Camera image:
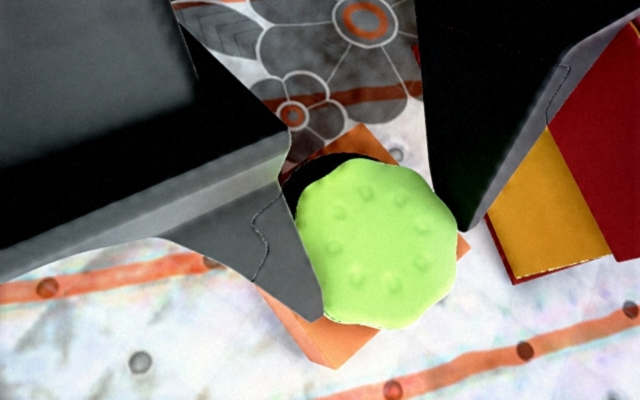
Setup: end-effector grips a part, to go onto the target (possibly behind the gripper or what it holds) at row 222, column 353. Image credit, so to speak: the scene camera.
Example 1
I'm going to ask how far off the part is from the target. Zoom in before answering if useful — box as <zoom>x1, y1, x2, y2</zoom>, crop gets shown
<zoom>220, 50, 570, 400</zoom>
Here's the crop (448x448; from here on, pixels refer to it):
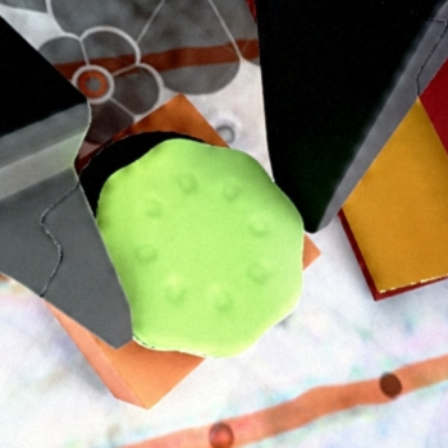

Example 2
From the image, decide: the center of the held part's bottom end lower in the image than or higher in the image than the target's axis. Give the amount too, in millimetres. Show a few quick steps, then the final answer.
Leading end at (191, 249), target at (170, 220)
Gap along the axis ≈ 2.3 mm
Pushed straight on, it lands at (188, 251)
Its miss has a component of 30.3 px toward the bottom of the picture
Scale that way ≈ 4.3 px/mm
Offset = 30.3 / 4.3 = 7.0 mm
Final answer: lower, 7.0 mm

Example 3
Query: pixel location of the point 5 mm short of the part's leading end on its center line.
(197, 244)

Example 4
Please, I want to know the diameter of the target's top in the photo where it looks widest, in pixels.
206 px

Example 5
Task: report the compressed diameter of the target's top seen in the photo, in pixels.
190 px

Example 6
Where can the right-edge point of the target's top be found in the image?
(268, 224)

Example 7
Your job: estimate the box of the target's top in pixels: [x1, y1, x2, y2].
[67, 129, 267, 325]

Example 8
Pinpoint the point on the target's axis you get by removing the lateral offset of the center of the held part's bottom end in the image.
(172, 217)

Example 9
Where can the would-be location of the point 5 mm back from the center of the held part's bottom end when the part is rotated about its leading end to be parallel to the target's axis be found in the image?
(197, 243)
